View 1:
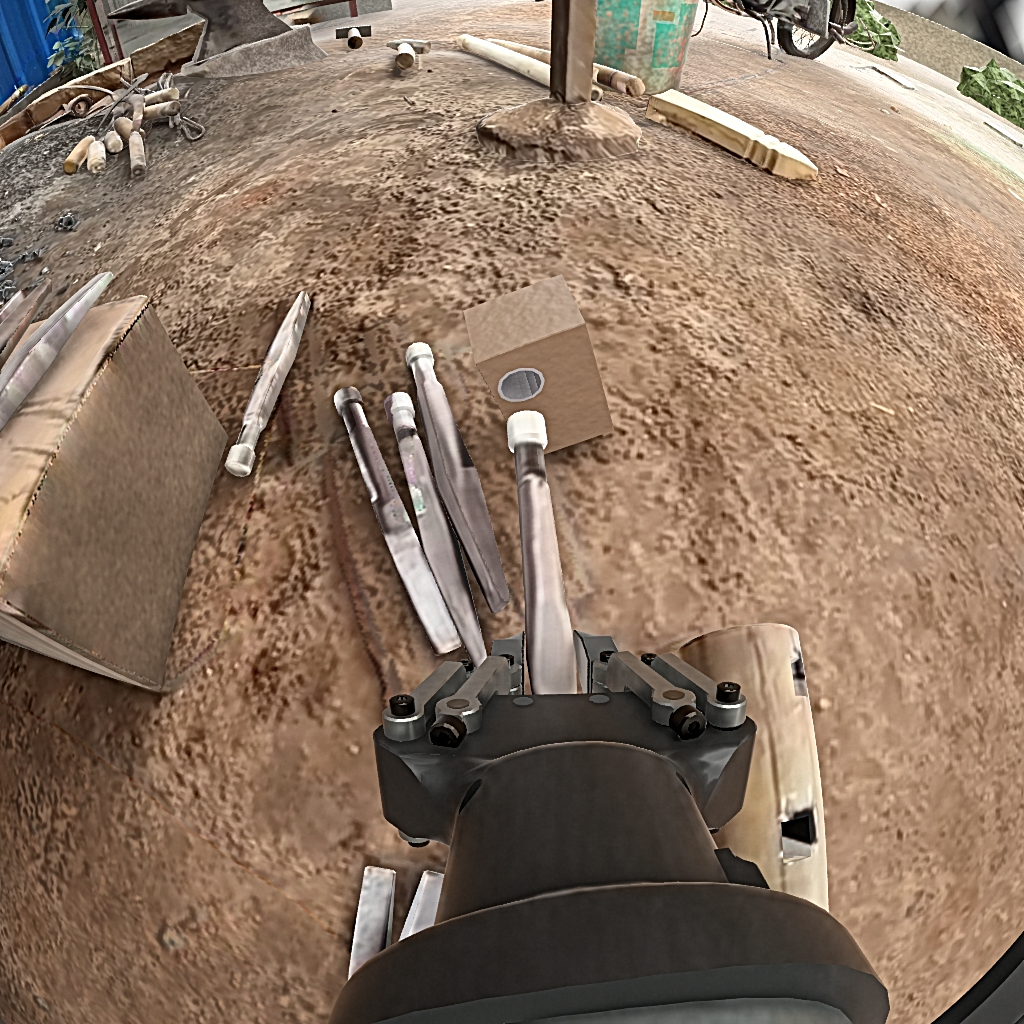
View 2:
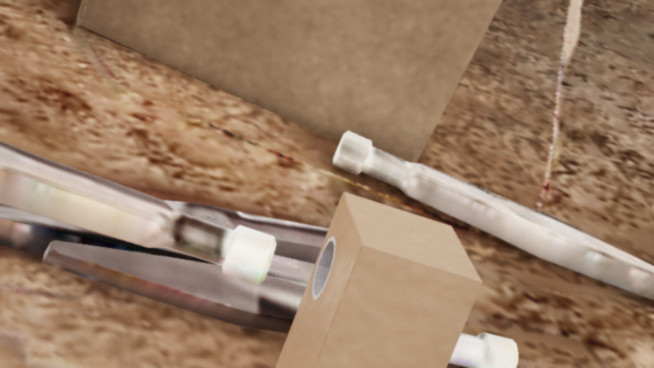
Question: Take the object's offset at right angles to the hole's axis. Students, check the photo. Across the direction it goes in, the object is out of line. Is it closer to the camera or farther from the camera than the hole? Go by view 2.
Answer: Farther

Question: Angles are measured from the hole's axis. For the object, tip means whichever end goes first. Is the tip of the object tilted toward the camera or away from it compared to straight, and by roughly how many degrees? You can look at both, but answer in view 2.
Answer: Toward the camera, 8°

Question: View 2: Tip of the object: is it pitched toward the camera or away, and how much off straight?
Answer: Toward, 8°

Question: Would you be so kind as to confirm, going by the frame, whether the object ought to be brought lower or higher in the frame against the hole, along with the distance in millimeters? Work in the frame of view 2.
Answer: Higher, 4.0 mm

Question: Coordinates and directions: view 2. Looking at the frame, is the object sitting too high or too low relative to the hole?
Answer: Too low

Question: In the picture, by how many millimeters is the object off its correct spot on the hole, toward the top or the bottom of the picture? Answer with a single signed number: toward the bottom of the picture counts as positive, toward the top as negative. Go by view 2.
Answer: +4.0 mm
